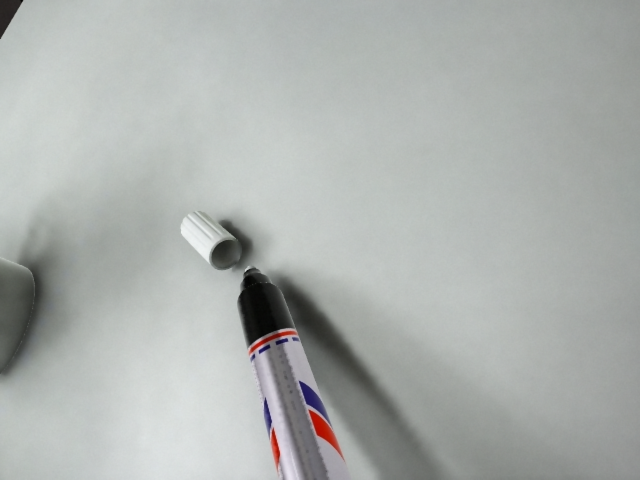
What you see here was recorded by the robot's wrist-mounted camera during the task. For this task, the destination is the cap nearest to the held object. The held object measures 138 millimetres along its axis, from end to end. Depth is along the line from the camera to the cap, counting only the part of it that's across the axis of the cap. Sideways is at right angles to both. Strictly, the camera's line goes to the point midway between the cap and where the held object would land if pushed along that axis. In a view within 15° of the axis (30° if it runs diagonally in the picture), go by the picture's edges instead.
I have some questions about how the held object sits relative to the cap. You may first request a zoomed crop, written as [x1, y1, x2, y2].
[170, 220, 300, 350]
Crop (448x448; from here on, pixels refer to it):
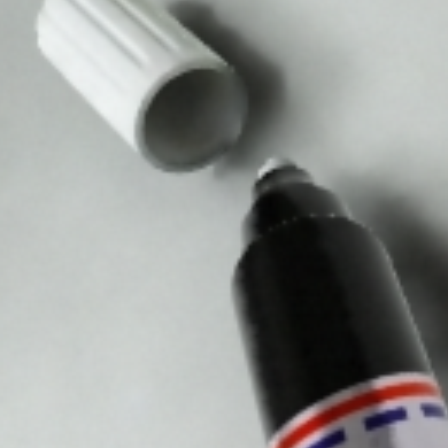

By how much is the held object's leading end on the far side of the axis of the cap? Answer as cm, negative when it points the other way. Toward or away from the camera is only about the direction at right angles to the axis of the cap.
0.07

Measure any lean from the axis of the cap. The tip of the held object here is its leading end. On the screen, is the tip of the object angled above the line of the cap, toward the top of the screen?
Yes

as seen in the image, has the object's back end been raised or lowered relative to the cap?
it's been lowered.

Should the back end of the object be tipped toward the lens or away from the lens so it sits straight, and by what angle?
Away from the lens, 10.5°
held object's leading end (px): (274, 163)
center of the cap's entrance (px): (193, 118)
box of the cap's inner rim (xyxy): [143, 68, 241, 167]
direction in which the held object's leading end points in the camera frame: [-0.26, -0.48, 0.84]
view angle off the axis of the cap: 37.3°
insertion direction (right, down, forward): [-0.56, -0.40, 0.72]
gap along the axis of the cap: 1.41 cm
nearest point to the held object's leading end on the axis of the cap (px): (255, 176)
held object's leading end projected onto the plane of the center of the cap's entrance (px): (211, 105)
